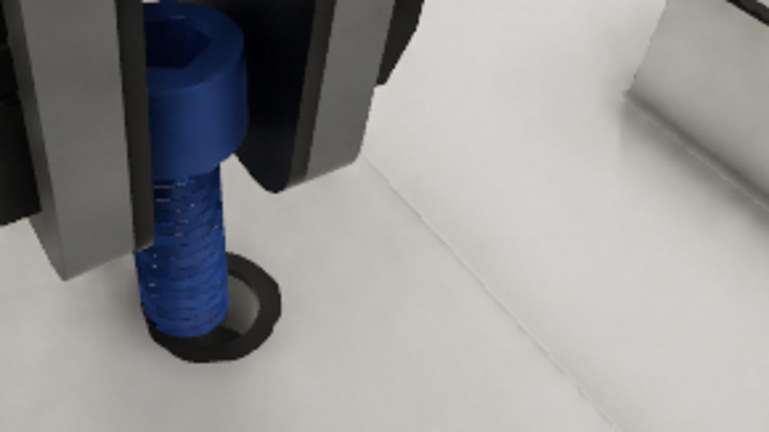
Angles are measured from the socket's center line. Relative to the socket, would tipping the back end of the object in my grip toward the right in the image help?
Yes

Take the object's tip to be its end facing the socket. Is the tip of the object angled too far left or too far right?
Too far right

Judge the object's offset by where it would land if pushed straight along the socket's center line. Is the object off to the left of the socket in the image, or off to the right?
It's off to the left.

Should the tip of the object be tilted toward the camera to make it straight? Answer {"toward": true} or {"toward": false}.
{"toward": false}
